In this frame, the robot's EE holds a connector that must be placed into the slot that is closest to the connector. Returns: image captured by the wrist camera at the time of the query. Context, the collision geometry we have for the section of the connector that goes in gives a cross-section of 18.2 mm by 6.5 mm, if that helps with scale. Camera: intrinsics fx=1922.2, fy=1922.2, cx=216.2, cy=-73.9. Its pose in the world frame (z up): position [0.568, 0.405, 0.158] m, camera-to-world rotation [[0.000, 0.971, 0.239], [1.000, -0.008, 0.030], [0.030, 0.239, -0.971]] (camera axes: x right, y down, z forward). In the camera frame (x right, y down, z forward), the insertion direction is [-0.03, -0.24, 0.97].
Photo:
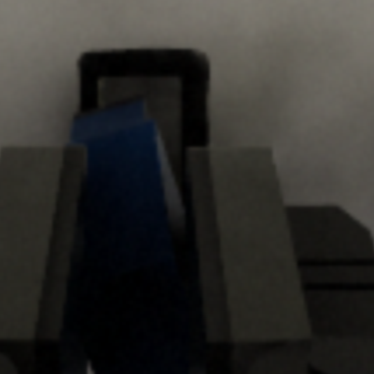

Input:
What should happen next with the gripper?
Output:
Roll the connector 17° clockwise, as seen from its back end. Then slide it straight in.
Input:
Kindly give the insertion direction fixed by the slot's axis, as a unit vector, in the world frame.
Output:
[0.00, 0.00, -1.00]
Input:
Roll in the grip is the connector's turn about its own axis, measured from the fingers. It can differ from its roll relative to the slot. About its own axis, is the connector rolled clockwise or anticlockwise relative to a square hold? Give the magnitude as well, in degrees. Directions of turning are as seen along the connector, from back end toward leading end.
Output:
17° anticlockwise
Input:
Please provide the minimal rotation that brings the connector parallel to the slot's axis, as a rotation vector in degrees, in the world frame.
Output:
[0, -2, 0]
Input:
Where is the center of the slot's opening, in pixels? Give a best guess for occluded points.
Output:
(140, 175)
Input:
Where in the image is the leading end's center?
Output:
(138, 195)
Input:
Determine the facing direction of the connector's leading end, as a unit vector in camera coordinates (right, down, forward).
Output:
[-0.04, -0.27, 0.96]
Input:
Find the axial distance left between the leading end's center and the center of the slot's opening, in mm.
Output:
6
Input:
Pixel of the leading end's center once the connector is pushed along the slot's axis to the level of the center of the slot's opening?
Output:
(139, 170)
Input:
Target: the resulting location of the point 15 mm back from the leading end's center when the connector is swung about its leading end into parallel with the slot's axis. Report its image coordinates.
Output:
(136, 264)
